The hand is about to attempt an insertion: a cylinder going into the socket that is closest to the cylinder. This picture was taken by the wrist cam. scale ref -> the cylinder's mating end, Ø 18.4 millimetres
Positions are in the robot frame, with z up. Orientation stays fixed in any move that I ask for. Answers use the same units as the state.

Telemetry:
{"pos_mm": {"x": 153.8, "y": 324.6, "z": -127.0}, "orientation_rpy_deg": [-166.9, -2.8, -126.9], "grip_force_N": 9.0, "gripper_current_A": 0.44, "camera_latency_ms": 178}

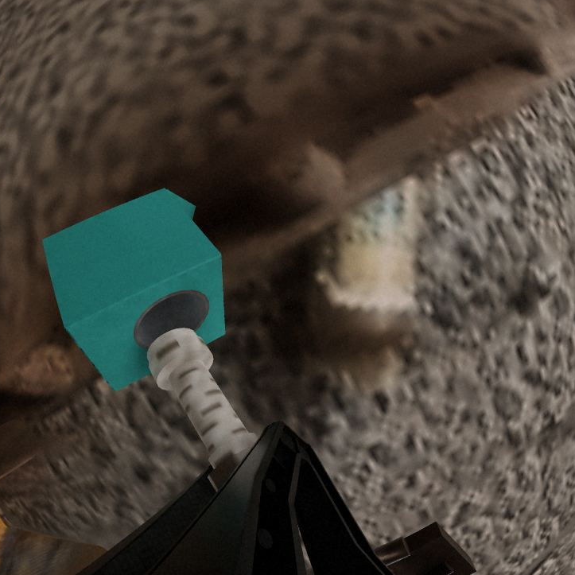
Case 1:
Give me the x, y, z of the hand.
{"x": 153.8, "y": 324.6, "z": -127.0}
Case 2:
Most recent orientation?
[-166.9, -2.8, -126.9]
